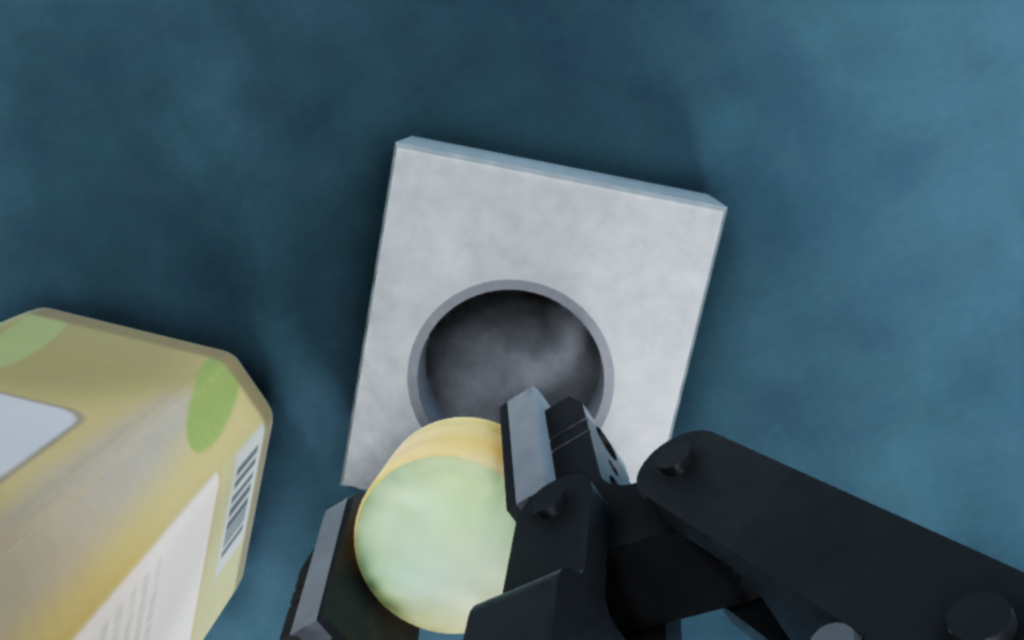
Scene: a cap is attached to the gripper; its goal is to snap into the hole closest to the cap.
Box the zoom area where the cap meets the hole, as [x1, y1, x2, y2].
[150, 140, 650, 640]
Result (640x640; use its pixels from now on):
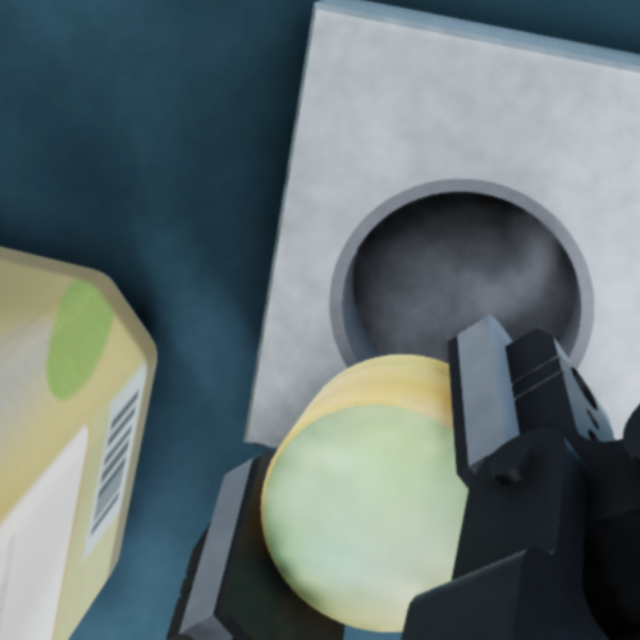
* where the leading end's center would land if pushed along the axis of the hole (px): [412, 434]
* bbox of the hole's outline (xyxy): [342, 192, 580, 419]
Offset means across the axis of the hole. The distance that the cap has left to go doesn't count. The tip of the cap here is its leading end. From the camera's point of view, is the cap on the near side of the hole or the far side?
The far side.
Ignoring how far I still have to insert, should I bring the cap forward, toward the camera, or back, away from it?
I should bring it forward.
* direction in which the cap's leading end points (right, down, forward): [0.10, -0.18, 0.98]
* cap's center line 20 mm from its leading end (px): [383, 518]
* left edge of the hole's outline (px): [343, 289]
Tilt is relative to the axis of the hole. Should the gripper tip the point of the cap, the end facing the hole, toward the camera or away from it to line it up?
Toward the camera
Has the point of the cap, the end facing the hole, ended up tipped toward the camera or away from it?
Away from it
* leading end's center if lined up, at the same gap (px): [458, 330]
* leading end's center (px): [406, 462]
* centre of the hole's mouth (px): [461, 308]
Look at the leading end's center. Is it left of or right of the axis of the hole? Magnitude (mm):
left, 4.1 mm
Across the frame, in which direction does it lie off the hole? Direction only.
left
